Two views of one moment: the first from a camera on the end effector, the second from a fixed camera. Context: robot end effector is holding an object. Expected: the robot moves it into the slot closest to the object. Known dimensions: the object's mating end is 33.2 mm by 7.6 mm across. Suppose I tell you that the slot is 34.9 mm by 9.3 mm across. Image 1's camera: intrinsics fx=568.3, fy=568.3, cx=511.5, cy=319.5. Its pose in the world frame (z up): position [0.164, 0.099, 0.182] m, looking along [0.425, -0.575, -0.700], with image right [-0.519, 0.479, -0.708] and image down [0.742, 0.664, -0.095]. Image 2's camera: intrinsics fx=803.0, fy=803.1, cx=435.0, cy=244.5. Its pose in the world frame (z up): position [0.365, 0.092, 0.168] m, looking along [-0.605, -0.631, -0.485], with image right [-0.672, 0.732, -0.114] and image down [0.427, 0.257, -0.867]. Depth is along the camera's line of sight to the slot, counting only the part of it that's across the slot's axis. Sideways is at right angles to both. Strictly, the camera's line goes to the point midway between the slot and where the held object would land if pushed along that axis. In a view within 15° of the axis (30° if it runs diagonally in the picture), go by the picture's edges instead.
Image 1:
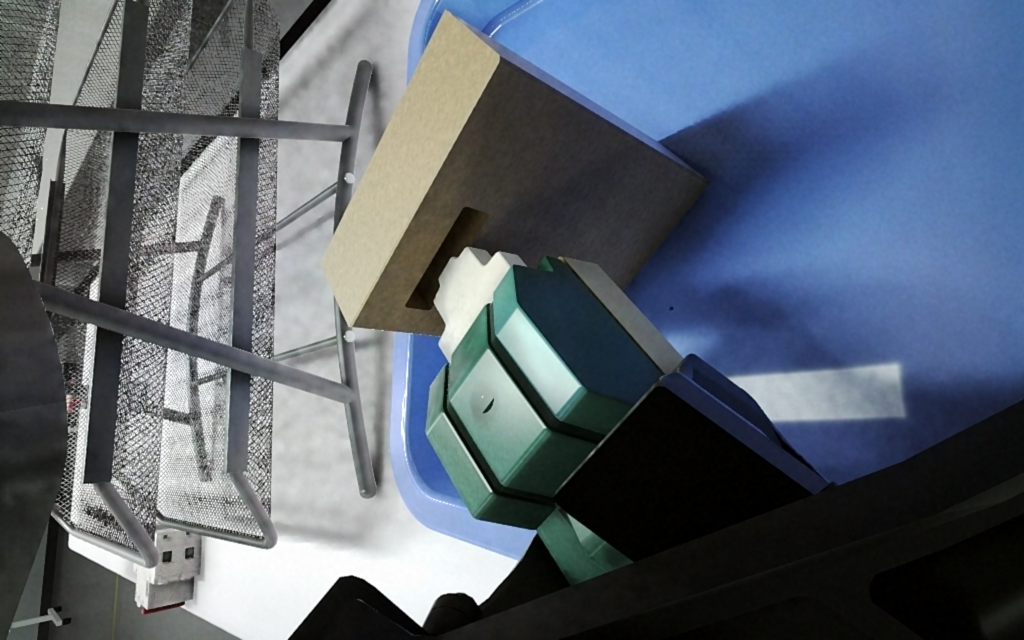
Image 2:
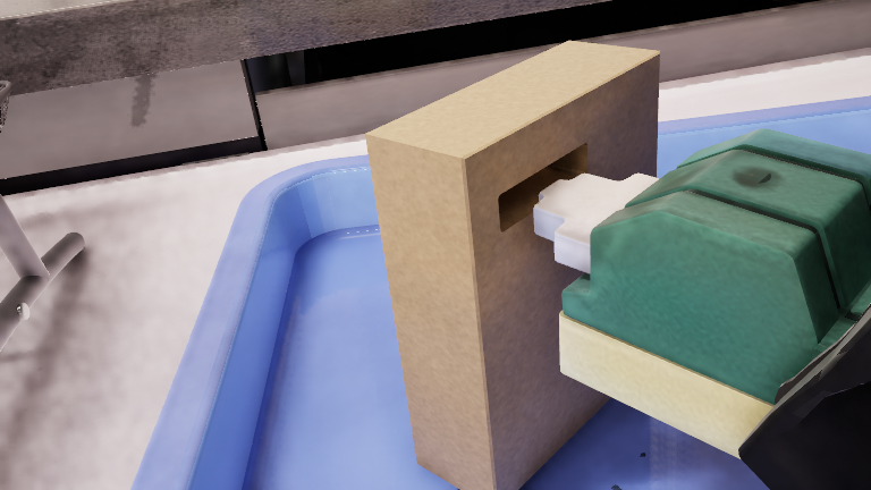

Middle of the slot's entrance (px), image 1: [446, 261]
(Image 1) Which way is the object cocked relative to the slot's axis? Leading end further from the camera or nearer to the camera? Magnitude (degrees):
Nearer, 2 deg
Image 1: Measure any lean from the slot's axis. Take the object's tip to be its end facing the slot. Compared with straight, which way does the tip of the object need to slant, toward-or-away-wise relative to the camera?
Away from the camera
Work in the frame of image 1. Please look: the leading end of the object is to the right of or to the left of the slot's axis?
Right
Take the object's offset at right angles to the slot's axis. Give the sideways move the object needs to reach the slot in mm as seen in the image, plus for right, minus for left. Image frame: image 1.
-0.8 mm
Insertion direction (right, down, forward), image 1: [-0.48, -0.66, 0.57]
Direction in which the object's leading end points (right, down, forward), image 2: [-0.72, -0.30, 0.62]
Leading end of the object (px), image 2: [548, 199]
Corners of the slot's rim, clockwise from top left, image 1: [464, 205], [490, 214], [430, 310], [403, 307]
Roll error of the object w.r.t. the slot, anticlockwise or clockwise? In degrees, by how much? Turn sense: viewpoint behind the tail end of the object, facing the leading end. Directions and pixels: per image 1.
Anticlockwise, 1 deg
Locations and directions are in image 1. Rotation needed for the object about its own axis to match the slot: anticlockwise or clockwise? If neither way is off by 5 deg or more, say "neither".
neither
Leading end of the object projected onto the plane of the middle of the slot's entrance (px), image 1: [452, 266]
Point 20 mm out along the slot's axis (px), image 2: [621, 204]
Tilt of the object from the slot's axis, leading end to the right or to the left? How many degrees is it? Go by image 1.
0 deg
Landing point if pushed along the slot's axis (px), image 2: [544, 197]
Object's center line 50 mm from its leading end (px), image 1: [548, 404]
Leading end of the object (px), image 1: [454, 268]
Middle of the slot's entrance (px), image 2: [546, 185]
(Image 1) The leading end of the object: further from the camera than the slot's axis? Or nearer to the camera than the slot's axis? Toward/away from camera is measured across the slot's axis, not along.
Further
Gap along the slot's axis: 1.3 mm
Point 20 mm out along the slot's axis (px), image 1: [478, 308]
